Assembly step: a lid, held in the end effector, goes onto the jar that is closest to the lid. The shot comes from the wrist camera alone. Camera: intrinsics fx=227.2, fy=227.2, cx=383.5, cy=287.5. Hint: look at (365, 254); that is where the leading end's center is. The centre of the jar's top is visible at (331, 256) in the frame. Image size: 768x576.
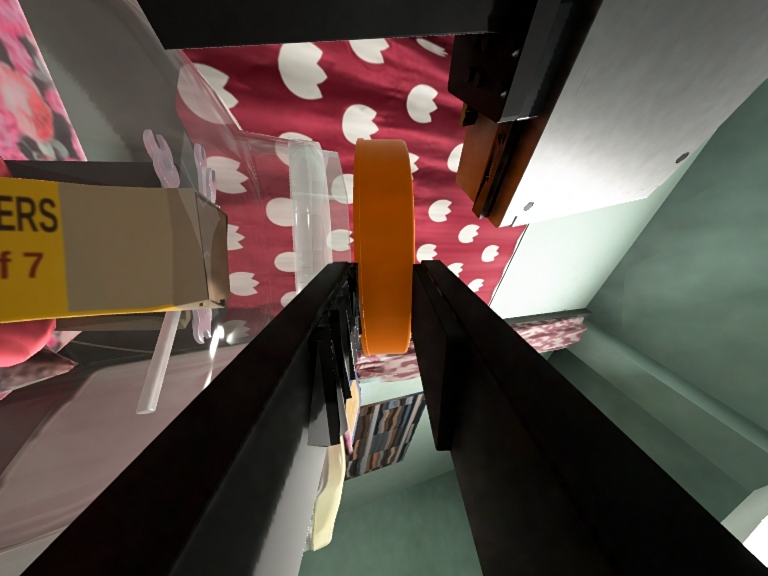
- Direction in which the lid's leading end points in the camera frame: [-1.00, 0.02, -0.01]
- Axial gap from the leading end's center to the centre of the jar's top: 20 mm
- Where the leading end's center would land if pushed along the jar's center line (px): (331, 254)
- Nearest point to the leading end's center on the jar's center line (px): (364, 256)

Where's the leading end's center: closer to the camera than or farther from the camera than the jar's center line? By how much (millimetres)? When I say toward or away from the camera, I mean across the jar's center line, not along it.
Hard to tell from this view: probably between 17 mm closer and 1 mm farther. I'd look again from closer, or from another side.

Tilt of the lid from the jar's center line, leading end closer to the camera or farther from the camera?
Farther

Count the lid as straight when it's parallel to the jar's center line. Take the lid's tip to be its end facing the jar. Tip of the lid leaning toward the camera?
No

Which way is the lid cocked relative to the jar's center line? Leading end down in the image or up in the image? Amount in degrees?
1° down
